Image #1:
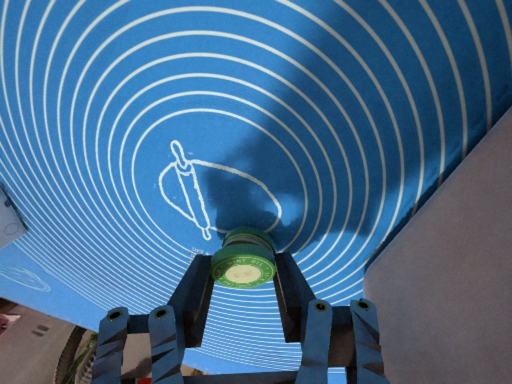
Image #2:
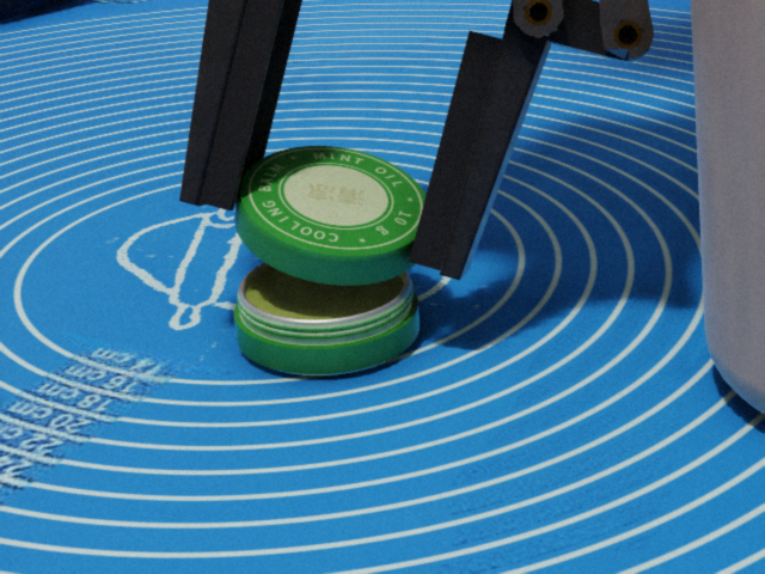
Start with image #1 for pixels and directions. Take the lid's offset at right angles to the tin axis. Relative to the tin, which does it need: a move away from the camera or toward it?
away

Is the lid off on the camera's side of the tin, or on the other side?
the camera's side

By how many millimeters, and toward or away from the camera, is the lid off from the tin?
8.1 mm toward the camera.

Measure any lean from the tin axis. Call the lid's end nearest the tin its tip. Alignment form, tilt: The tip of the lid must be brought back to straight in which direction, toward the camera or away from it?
The tip must be brought back 6° away from the camera.

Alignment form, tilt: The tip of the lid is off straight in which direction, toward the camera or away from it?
The tip is off straight by 6° toward the camera.

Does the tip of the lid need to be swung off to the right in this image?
Yes.
